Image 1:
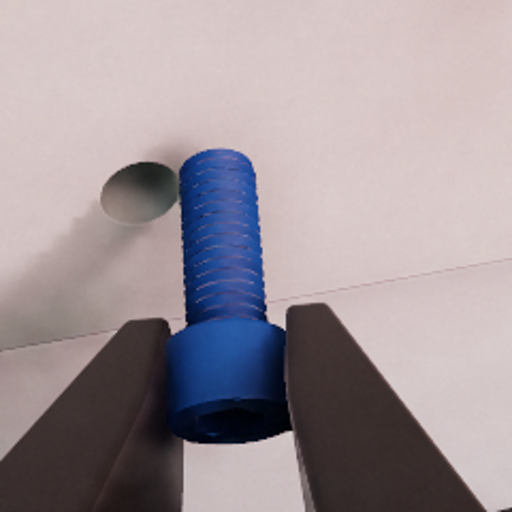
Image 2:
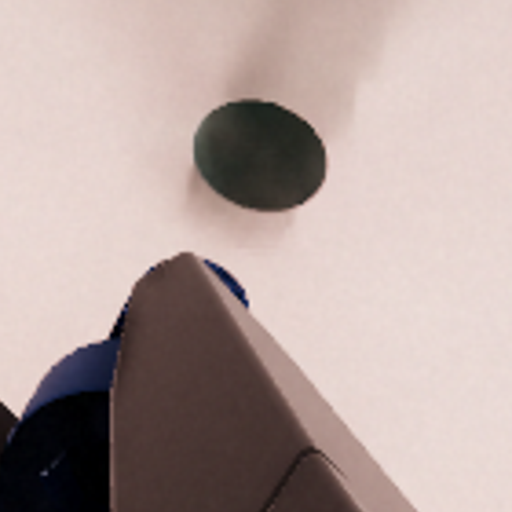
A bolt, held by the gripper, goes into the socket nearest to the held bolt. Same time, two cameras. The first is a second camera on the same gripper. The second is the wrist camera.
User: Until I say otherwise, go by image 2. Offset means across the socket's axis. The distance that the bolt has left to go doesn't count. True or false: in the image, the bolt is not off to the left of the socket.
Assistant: False

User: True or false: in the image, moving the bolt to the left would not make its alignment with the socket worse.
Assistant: False

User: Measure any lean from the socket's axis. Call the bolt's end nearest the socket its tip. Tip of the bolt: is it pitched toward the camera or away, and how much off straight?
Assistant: Away, 19°

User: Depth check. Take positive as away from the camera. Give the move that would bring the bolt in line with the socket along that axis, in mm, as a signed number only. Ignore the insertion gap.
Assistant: -10

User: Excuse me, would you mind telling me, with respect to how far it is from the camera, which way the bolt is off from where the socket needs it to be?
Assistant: Too far from the camera

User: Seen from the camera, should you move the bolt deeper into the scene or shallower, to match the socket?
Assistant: Shallower
